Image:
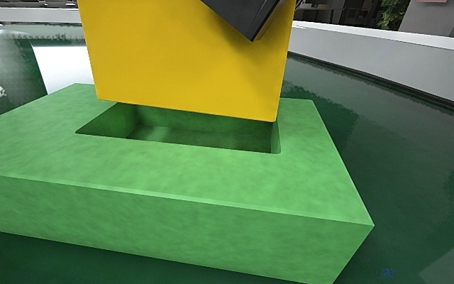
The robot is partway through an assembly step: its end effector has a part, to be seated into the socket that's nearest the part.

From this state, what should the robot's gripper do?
Tilt the part's top 4 deg to the left and 9 deg toward the viewer, pivoting on its leading end. Roll it 5 deg anticlockwise, as seen from its top. Shift the part 3 mm to the left and 6 mm toward the viewer. Then push it straight in.
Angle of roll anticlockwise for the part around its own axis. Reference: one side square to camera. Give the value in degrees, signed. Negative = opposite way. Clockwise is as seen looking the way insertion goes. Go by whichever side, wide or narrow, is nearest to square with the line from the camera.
-21
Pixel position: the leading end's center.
(195, 99)
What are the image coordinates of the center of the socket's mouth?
(188, 116)
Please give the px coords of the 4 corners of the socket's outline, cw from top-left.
(72, 133), (130, 93), (275, 104), (281, 154)
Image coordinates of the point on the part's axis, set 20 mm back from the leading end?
(194, 44)
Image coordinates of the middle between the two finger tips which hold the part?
(242, 27)
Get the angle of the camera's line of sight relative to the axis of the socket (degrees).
63
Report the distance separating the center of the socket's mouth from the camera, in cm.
8.0 cm
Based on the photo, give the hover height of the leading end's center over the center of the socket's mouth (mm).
4
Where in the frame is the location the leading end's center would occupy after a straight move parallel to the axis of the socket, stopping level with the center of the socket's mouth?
(195, 109)
